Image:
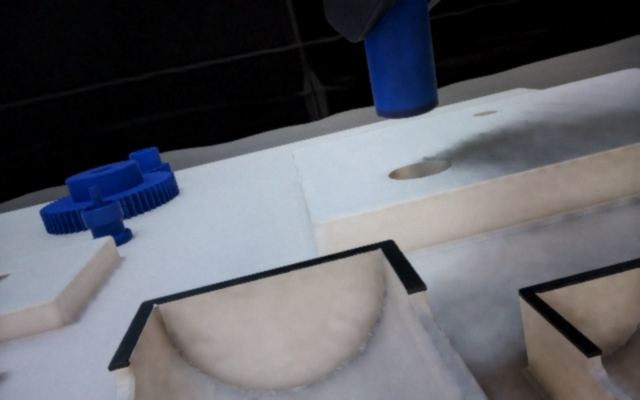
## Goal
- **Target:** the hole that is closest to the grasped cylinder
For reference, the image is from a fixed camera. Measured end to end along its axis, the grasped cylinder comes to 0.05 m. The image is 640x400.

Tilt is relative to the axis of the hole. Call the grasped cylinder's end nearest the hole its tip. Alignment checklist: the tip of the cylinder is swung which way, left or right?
left

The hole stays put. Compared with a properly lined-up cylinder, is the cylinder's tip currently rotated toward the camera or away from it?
The tip is rotated 7.7° away from the camera.

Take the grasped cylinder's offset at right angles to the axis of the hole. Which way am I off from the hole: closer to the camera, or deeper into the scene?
Closer to the camera.
